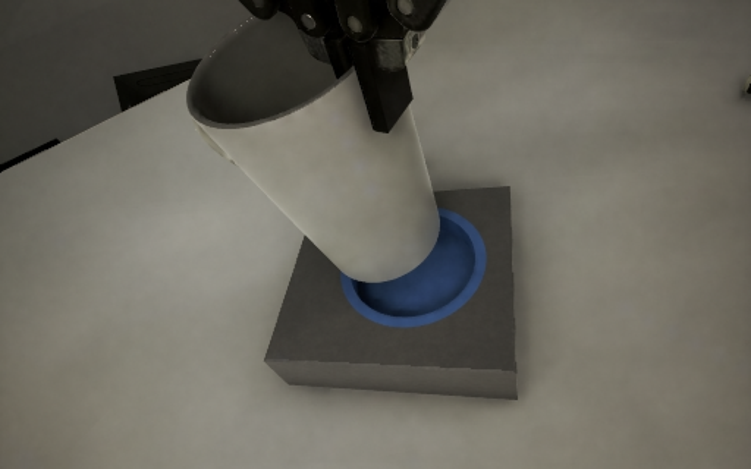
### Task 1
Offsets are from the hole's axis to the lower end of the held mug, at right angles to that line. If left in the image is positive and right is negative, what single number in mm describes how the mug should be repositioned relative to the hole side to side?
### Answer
-9.4 mm
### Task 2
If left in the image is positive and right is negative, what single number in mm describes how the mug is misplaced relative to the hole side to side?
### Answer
+9.4 mm
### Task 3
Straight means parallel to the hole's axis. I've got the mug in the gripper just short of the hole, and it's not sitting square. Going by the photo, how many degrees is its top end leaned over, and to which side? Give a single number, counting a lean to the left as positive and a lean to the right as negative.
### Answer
5°
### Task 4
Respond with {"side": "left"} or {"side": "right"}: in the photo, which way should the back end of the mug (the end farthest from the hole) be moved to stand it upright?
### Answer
{"side": "right"}
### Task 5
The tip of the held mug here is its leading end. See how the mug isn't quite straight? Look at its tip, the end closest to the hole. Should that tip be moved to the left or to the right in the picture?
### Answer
Left
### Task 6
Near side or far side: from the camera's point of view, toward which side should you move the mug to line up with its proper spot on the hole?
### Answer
Near side
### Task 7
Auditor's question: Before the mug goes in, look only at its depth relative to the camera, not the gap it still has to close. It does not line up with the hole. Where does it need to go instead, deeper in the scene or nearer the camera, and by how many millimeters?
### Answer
Nearer the camera, 17.9 mm
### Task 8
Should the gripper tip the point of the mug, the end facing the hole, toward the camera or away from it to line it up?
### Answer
Toward the camera
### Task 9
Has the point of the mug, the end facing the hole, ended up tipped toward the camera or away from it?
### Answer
Away from it
